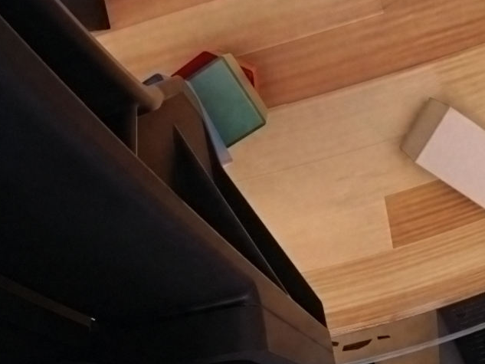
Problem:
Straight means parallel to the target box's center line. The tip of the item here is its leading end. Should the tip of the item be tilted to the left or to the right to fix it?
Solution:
The tip should be tilted to the left.
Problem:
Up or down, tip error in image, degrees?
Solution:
Down 10°
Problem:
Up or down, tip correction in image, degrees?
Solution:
Up 10°
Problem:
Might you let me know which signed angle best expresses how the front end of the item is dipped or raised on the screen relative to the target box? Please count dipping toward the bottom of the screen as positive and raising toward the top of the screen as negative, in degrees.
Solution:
+10°
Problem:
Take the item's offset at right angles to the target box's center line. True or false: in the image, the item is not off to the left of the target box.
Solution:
False
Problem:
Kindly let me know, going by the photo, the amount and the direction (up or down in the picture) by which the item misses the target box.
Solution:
Down, 8.3 mm
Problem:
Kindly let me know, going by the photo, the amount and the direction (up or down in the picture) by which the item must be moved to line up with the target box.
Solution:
Up, 8.3 mm
